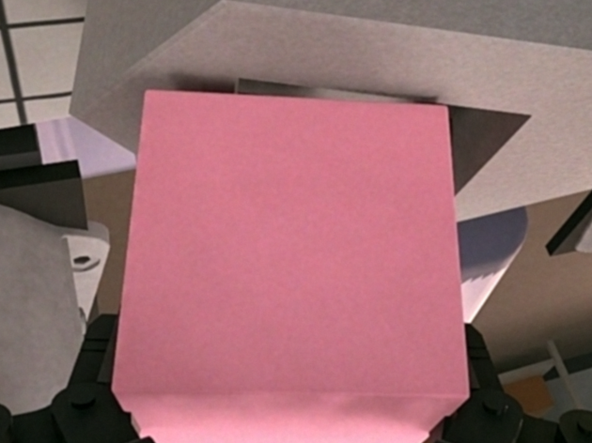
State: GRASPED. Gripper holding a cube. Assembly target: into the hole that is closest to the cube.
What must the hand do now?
Tilt the cube's back end 4° left and 9° away from the camera, pivoting on its leading end. Twist it 3° clockwise, as seen from its back end. Shift the cube 18.7 mm right and 7.4 mm away from the camera. Then slide it straight in.
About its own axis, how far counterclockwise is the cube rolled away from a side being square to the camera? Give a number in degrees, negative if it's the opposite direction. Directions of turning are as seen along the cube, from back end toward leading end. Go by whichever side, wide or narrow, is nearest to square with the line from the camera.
-2
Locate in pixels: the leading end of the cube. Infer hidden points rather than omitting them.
(291, 169)
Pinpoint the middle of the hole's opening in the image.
(360, 150)
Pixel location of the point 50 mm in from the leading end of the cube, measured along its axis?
(287, 350)
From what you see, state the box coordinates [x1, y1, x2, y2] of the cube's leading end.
[145, 87, 448, 229]
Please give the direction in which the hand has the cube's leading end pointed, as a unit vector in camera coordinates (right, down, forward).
[-0.01, -0.90, 0.43]
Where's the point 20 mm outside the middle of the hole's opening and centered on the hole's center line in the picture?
(356, 218)
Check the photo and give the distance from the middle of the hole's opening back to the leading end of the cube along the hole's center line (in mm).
10.1 mm
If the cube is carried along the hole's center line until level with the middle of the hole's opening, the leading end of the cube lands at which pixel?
(294, 135)
